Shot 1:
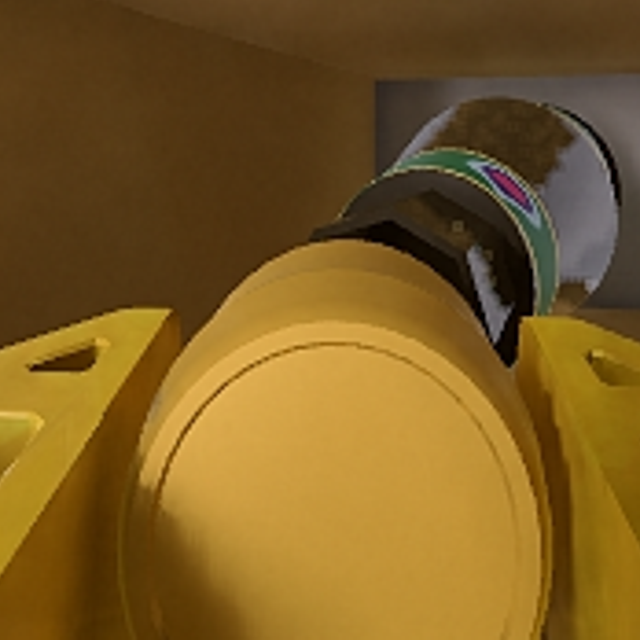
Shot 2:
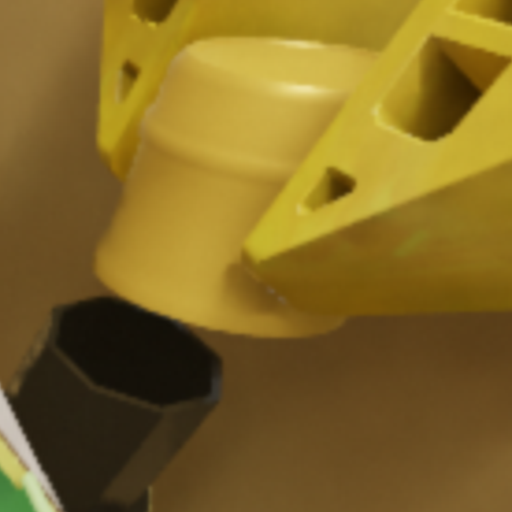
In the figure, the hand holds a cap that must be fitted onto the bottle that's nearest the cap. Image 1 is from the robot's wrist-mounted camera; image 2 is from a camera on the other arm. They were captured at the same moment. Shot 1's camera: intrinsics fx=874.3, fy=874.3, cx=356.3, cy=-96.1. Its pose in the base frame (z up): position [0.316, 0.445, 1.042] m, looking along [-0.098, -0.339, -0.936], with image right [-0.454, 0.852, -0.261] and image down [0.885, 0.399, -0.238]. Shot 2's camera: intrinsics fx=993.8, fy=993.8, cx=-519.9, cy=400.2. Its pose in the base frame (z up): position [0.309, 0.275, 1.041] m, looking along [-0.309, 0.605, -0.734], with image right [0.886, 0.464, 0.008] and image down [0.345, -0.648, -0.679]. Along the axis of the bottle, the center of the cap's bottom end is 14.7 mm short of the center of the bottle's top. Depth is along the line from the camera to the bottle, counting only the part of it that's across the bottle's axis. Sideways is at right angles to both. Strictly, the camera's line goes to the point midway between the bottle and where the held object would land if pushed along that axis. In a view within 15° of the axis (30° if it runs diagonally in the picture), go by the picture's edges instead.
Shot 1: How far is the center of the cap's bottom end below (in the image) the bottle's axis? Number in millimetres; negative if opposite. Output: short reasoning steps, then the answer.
Leading end at (345, 404), bottle at (379, 326)
Gap along the axis ≈ 14.7 mm
Pushed straight on, it lands at (377, 368)
Its miss has a component of 42.8 px toward the bottom of the picture
Scale that way ≈ 8.74 px/mm
Offset = 42.8 / 8.74 = 4.9 mm
Answer: 4.9
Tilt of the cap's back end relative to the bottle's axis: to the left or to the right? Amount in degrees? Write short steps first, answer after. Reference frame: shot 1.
Leading end at (345, 404)
30 mm back along its center line: (335, 523)
If it were straight, that would be at (239, 520)
The difference has a component of 92.8 px to the right
At about 12.5 px/mm, that's 92.8 / 12.5 = 7.4 mm
Its back end leans asin(7.4 / 30) = 14° that way, so its leading end points to the left
Answer: 14° right
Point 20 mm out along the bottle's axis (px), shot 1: (334, 367)
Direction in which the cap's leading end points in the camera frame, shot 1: [0.01, 0.25, 0.97]
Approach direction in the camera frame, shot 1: [0.26, 0.24, 0.94]
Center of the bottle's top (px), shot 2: (134, 351)
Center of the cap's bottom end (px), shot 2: (213, 284)
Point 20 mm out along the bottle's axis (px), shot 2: (199, 257)
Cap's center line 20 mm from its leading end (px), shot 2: (268, 160)
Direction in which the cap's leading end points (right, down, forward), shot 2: [0.00, 0.84, 0.54]
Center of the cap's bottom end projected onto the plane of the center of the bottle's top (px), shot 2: (164, 352)
